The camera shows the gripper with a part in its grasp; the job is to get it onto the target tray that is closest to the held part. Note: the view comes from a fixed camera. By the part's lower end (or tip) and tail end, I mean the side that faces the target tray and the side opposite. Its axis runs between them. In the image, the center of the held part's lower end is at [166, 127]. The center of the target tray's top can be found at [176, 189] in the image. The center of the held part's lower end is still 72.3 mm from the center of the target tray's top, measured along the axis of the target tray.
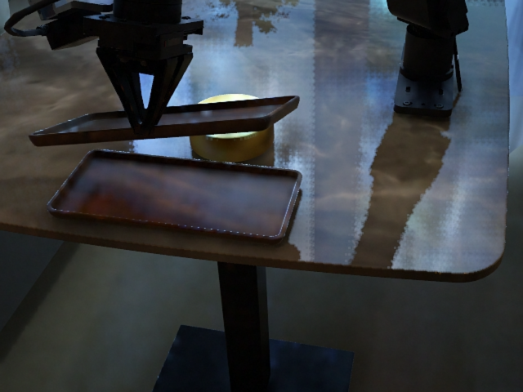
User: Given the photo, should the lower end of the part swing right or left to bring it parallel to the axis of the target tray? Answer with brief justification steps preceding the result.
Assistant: Lower end at [166, 127]
10 mm back along its center line: [165, 117]
If it were straight, that would be at [165, 118]
The difference has a component of 0.3 px left
At about 1.03 px/mm, that's 0.3 / 1.03 = 0.3 mm
Its tail end leans asin(0.3 / 10) = 2° that way, so its lower end points right
So: Left
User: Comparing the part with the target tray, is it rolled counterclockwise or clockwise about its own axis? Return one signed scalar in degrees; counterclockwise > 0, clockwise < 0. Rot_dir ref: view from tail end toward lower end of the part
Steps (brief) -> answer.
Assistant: Across its lower end, its midline runs from [63, 135] to [284, 118]
Matched to the target tray, that would run from [59, 137] to [286, 117]
So it's rolled about 3° clockwise
So: -3
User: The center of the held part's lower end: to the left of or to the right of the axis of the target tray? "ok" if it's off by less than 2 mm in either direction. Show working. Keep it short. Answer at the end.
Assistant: Lower end at [166, 127], target tray at [176, 189]
Gap along the axis ≈ 72.3 mm
Pushed straight on, it lands at [175, 186]
Its miss has a component of 1.0 px left
Scale that way ≈ 0.96 px/mm
Offset = 1.0 / 0.96 = 1.0 mm
So: ok
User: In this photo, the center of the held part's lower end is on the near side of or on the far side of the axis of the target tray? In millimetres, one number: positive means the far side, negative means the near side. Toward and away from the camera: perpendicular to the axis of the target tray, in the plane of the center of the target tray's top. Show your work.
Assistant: Lower end at [166, 127], target tray at [176, 189]
Gap along the axis ≈ 72.3 mm
Pushed straight on, it lands at [175, 186]
Its miss has a component of 3.0 px to the far side
Scale that way ≈ 0.56 px/mm
Offset = 3.0 / 0.56 = 5.4 mm
So: 5.4
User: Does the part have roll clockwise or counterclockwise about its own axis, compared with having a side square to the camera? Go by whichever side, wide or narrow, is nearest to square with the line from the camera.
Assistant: Clockwise
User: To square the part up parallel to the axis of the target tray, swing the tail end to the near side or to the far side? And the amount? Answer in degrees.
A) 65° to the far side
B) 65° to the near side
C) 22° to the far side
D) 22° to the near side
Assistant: D
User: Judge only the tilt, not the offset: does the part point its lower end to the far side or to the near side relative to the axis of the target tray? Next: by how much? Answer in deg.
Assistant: 22° to the near side
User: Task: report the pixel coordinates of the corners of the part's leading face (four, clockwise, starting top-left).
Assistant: [30, 147], [92, 124], [299, 107], [265, 131]
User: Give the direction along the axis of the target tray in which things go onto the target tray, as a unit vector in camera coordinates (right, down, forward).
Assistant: [0.04, 0.79, 0.61]
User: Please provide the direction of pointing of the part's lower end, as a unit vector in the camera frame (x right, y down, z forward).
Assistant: [0.13, 0.95, 0.27]
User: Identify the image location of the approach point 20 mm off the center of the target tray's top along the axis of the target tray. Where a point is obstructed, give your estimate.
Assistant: [174, 173]
